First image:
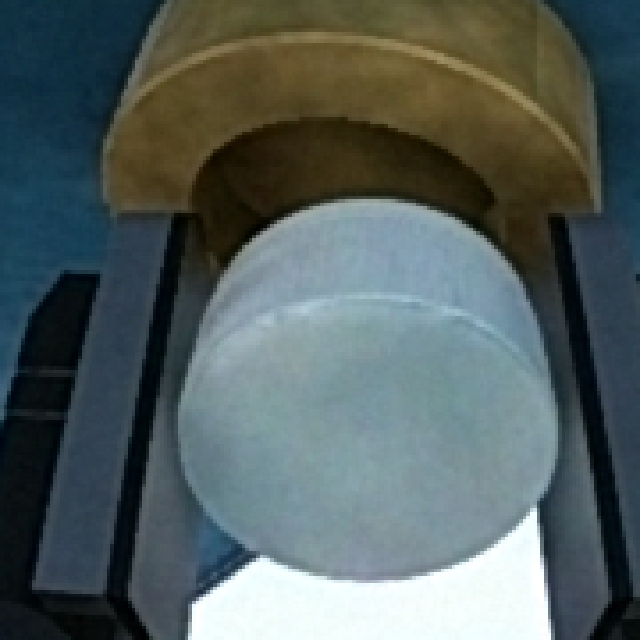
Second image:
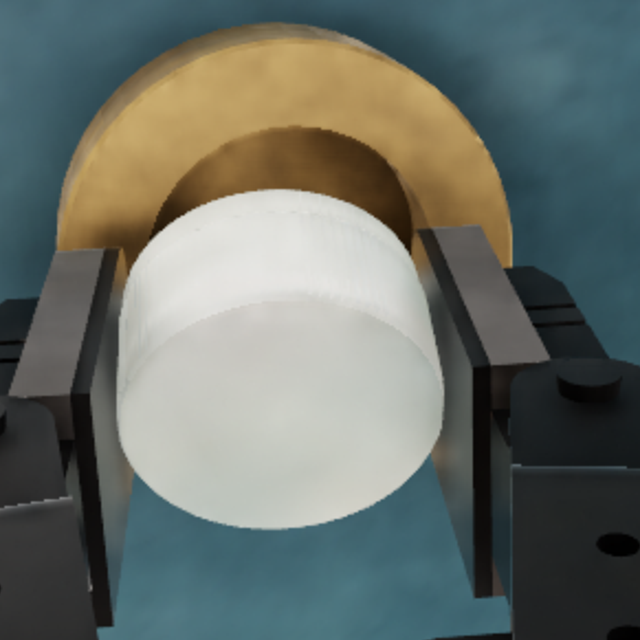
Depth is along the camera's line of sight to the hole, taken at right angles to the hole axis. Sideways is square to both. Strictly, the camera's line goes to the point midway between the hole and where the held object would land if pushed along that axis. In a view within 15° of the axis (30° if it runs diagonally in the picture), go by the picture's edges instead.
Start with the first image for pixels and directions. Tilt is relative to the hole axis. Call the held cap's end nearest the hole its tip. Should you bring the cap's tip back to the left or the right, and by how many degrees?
The right, 3°
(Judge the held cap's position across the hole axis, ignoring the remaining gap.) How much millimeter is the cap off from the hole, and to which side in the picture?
4 mm to the right
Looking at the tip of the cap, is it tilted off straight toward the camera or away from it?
Away
